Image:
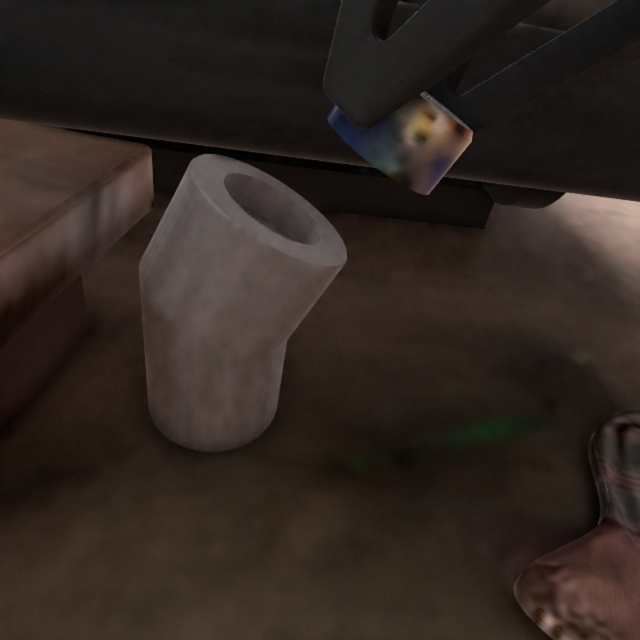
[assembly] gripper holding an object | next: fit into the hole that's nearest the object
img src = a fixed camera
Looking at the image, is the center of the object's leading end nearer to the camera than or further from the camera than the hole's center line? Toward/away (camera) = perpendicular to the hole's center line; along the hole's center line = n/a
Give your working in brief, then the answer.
Leading end at (379, 154), hole at (274, 208)
Gap along the axis ≈ 29.3 mm
Pushed straight in, it lands at (312, 249)
Its miss has a component of 12.7 px nearer to the camera
Scale that way ≈ 1.27 px/mm
Offset = 12.7 / 1.27 = 10.0 mm
Answer: Nearer

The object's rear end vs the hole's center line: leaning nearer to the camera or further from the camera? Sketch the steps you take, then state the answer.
If it were straight, the object would be seen about 82° from end-on
It's seen about 80° from end-on
Its rear end leans 82 - 80 = 2° nearer to the camera, so its leading end points further from the camera
Answer: Nearer
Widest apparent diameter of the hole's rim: 115 px
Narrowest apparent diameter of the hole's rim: 38 px
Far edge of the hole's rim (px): (286, 195)
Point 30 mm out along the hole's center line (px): (335, 110)
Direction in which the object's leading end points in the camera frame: [-0.55, 0.69, 0.48]
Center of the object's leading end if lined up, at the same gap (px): (334, 113)
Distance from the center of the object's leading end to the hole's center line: 17.6 mm
